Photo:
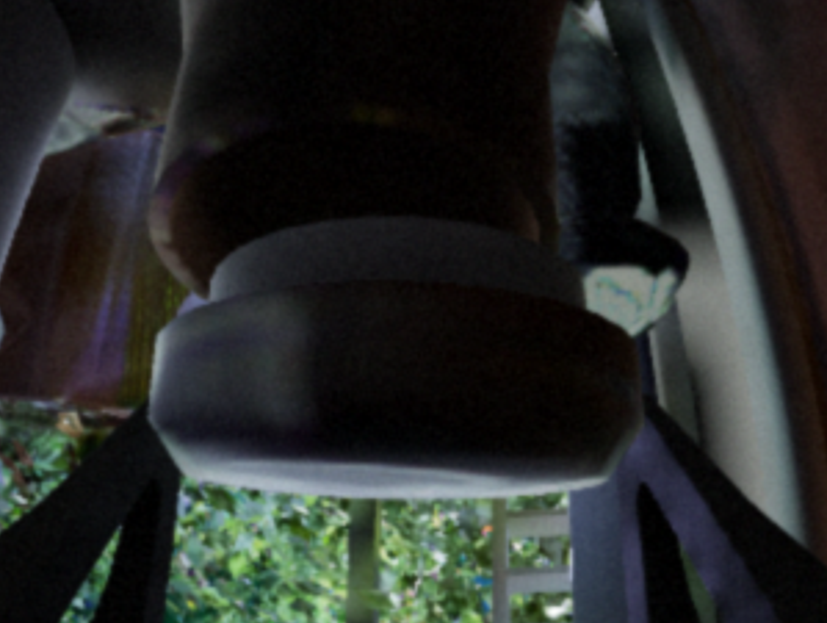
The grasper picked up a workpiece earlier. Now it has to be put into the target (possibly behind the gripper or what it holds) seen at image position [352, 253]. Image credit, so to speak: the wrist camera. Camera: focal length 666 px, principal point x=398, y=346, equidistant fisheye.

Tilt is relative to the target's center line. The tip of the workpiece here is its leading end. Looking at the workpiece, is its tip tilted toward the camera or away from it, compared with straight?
toward

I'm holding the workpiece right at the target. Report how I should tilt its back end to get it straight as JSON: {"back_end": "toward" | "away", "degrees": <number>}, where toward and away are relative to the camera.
{"back_end": "toward", "degrees": 9}

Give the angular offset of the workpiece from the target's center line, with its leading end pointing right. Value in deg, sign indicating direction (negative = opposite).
-1

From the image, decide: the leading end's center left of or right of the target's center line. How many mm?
9 mm right

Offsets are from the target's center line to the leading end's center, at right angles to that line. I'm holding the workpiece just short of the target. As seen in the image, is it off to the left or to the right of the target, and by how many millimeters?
To the right, 9 mm

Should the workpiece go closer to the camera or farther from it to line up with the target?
Farther

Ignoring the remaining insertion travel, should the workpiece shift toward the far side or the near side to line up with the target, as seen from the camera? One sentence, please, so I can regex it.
It should shift toward the far side.
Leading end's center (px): x=397, y=303
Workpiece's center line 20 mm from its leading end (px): x=395, y=414
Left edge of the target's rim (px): x=172, y=248
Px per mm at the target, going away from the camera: 2.8
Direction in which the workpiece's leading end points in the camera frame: [0.02, -0.96, 0.29]
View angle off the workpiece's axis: 69°
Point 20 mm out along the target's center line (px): x=346, y=346

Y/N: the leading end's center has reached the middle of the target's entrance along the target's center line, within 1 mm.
No
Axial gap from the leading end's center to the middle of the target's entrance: 13 mm
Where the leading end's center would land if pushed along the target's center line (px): x=399, y=241
